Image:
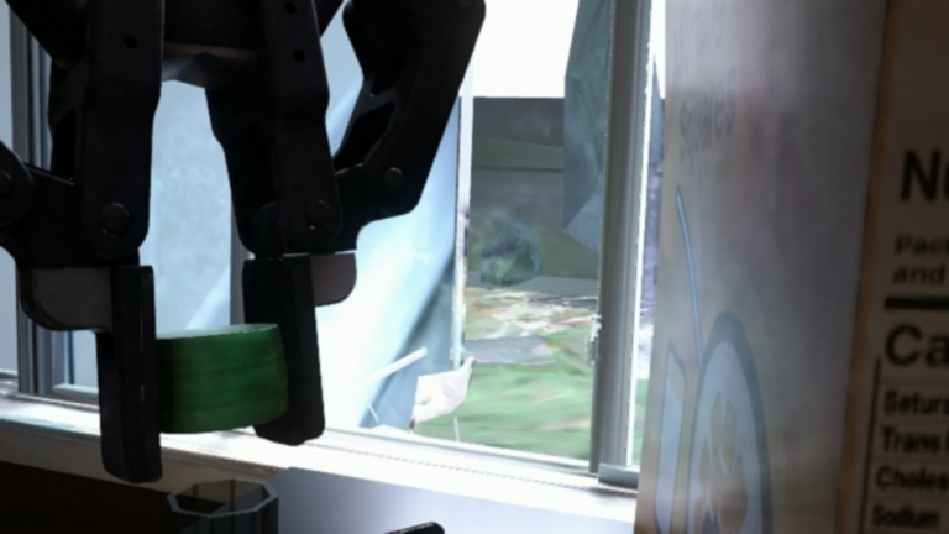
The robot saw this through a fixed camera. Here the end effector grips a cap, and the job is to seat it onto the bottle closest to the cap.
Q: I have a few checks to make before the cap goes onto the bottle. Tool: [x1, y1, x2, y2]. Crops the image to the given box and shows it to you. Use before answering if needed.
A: [20, 214, 340, 534]
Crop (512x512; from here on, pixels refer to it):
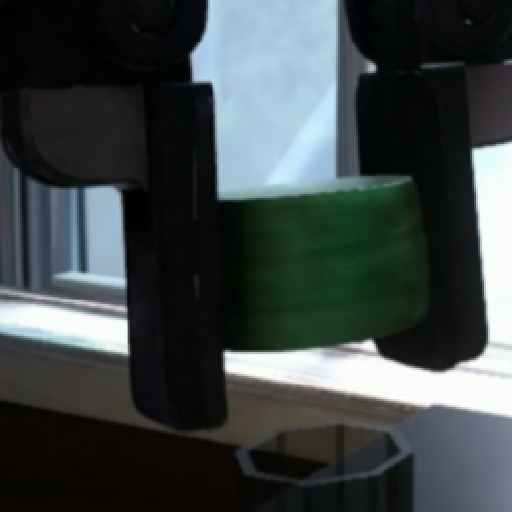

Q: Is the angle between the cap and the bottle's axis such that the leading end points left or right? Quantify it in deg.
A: 5° right

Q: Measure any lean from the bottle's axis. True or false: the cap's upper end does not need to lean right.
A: false

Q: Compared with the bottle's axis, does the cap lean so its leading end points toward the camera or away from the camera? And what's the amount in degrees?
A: 6° toward

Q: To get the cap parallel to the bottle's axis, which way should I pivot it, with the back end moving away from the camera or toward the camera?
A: Toward

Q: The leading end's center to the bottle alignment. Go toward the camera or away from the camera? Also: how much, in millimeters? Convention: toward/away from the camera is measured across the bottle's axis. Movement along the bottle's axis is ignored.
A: 0.1 mm away

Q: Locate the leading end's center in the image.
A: [322, 330]

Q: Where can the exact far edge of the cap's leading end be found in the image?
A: [323, 313]

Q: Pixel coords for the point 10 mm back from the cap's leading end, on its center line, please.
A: [314, 248]

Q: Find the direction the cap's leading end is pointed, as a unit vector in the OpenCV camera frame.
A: [0.08, 1.00, 0.03]

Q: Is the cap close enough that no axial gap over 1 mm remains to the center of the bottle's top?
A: No

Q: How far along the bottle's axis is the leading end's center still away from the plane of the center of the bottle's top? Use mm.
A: 15.0 mm

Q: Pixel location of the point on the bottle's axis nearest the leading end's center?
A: [325, 330]

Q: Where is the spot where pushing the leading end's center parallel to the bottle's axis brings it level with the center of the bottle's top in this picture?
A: [321, 451]
